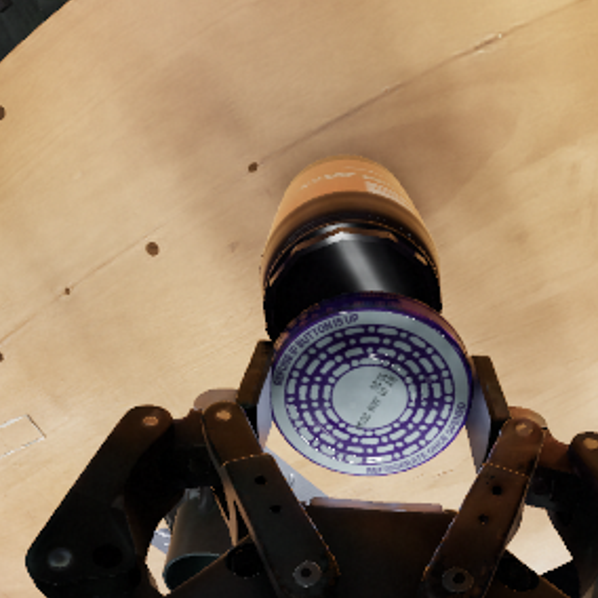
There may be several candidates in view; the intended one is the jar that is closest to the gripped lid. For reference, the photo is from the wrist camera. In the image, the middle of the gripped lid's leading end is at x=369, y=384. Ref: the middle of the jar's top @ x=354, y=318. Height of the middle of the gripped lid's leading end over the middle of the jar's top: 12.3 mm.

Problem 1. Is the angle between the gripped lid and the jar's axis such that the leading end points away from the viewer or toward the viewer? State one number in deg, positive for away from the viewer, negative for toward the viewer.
2
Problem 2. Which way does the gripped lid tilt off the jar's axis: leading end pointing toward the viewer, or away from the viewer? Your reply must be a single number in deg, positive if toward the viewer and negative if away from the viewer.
-2
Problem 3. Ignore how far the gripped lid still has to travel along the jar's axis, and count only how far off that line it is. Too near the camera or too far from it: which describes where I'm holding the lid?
Too far from it.
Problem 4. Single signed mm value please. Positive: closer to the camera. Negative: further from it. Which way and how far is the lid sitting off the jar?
-18.7
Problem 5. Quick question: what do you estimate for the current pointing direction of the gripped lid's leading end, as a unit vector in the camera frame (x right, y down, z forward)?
[0.01, -0.36, 0.93]
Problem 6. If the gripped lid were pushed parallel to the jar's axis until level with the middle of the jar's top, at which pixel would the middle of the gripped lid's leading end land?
x=367, y=365
